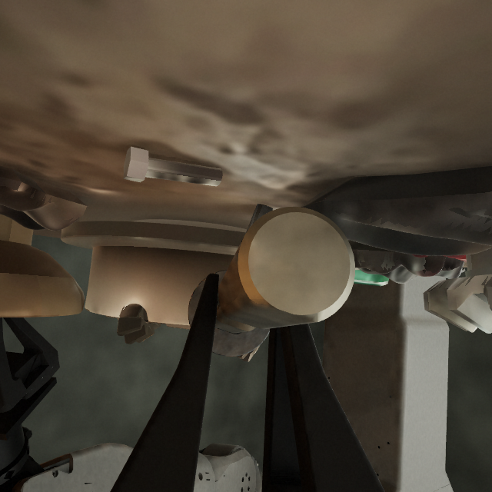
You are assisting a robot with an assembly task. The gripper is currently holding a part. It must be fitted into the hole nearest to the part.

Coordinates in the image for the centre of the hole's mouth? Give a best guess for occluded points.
(230, 312)
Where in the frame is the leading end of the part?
(228, 313)
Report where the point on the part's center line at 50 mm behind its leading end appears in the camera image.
(240, 304)
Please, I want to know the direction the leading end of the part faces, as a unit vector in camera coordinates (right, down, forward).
[-0.13, 0.23, 0.96]
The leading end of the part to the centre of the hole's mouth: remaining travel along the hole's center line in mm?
Can't tell exactly from nearly end-on: about 0 to 15 mm. A look from the side would settle it.
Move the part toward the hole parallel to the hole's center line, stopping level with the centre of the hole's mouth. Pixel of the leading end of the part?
(229, 312)
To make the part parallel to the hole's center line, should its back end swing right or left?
Left
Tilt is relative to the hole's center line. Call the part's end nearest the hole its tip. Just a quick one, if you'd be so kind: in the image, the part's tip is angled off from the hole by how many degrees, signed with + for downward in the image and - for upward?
+7°
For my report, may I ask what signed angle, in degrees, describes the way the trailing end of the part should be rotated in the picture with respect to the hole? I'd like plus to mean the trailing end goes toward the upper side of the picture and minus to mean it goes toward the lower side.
-7°
